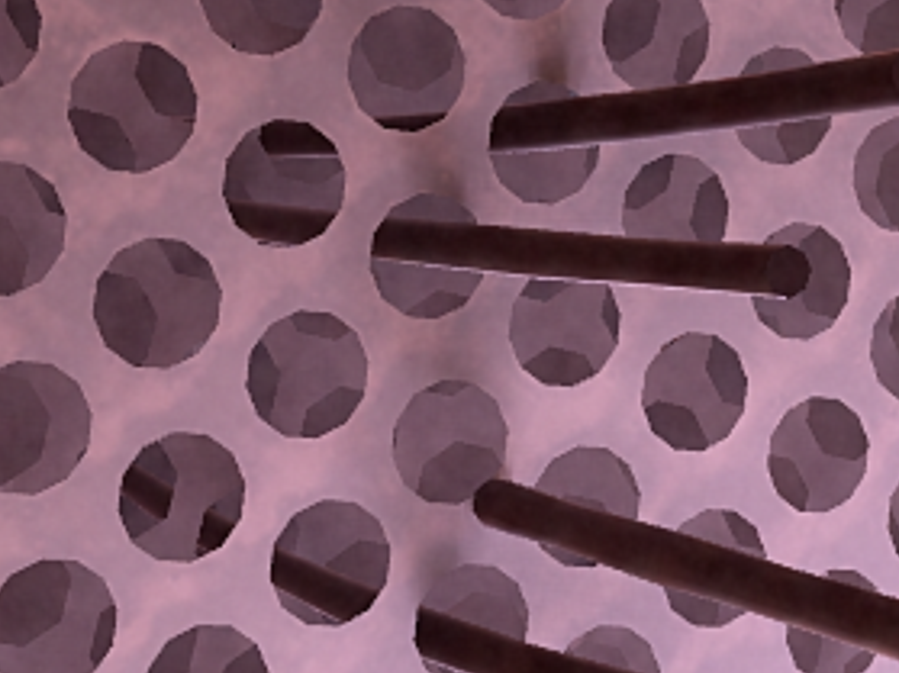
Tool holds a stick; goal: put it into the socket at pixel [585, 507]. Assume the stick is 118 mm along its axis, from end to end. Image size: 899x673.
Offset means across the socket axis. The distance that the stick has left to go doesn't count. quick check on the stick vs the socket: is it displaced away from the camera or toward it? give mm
toward the camera, 6.5 mm

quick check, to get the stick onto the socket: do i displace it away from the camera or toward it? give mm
away from the camera, 6.5 mm

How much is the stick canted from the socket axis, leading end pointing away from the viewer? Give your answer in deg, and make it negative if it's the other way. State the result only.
+7

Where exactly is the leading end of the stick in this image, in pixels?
(496, 503)

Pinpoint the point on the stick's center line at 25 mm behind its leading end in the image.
(636, 546)

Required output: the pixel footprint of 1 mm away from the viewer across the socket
13.5

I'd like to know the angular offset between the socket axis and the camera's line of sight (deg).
28

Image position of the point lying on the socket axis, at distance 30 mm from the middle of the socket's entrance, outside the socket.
(825, 574)

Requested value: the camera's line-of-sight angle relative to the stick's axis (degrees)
19

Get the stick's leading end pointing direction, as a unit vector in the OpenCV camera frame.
[-0.39, 0.01, 0.92]

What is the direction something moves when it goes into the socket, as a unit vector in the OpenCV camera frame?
[-0.50, -0.02, 0.87]

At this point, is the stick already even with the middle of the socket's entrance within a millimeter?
Yes

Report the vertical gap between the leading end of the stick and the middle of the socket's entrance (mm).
0.3

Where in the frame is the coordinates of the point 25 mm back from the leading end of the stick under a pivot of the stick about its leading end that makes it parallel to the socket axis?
(684, 558)

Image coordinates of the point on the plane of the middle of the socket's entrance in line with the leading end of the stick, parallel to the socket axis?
(493, 502)
